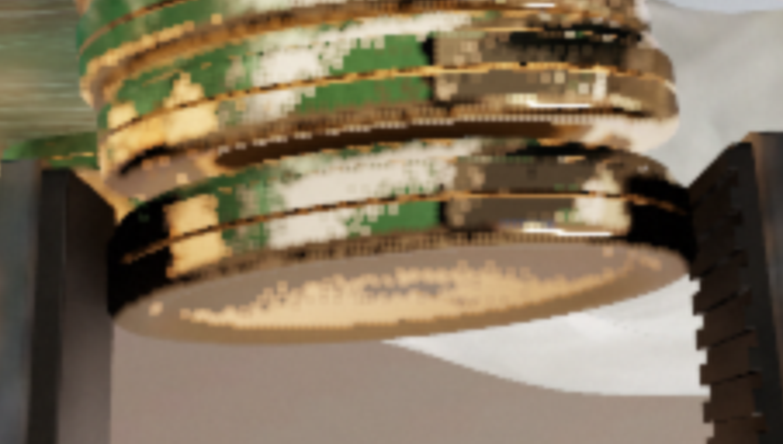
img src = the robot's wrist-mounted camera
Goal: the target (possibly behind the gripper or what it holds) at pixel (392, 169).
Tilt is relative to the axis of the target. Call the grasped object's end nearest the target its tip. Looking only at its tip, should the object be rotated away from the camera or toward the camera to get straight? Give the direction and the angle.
Toward the camera, 8°
